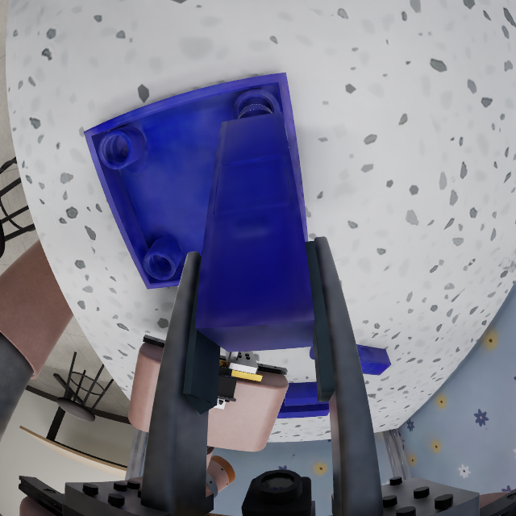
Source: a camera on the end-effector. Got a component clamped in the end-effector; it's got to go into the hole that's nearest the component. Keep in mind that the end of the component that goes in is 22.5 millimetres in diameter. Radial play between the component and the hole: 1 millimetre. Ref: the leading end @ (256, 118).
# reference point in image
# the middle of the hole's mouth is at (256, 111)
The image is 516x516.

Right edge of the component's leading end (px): (273, 118)
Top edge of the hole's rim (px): (256, 94)
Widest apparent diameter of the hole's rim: 37 px
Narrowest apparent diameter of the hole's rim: 34 px
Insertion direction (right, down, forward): [0.01, -0.55, 0.84]
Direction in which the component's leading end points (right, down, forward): [-0.02, -0.85, 0.53]
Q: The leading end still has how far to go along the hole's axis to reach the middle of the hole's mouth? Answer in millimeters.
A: Hard to tell from nearly end-on: about 14 to 34 mm. A look from the side would help.
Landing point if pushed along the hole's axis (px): (256, 116)
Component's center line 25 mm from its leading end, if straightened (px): (255, 120)
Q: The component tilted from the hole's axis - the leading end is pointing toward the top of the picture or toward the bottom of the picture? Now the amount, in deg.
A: Up, 25°
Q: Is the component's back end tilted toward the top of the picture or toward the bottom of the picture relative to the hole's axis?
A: Down
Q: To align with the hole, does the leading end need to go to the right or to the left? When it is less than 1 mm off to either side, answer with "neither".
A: neither
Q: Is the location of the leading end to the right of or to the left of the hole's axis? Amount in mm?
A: 0 mm
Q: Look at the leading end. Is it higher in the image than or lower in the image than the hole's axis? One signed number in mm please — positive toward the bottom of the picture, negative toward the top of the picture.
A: +4
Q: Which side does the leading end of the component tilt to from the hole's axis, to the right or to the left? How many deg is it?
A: Left, 2°
